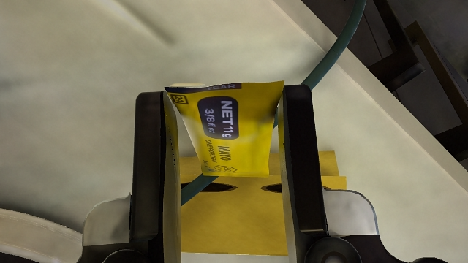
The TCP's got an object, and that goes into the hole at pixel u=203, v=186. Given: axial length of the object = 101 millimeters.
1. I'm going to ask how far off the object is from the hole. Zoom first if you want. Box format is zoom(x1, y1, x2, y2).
zoom(160, 33, 390, 263)
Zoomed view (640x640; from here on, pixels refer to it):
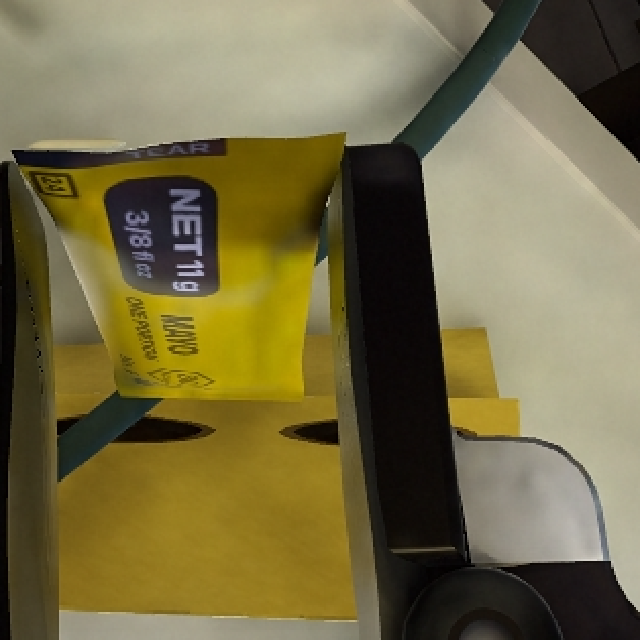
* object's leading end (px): (211, 398)
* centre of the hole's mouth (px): (121, 427)
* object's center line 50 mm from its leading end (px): (199, 305)
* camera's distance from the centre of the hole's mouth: 23.5 cm
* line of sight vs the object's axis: 13°
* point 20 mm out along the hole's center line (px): (98, 408)
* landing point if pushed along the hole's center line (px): (231, 426)

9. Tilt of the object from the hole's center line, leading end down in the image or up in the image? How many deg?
down, 3°

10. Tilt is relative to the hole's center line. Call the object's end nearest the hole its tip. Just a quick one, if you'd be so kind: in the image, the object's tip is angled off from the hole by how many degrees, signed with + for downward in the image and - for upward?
+3°

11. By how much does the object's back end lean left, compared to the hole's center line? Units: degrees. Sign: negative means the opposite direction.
-6

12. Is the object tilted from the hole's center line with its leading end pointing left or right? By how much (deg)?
left, 6°
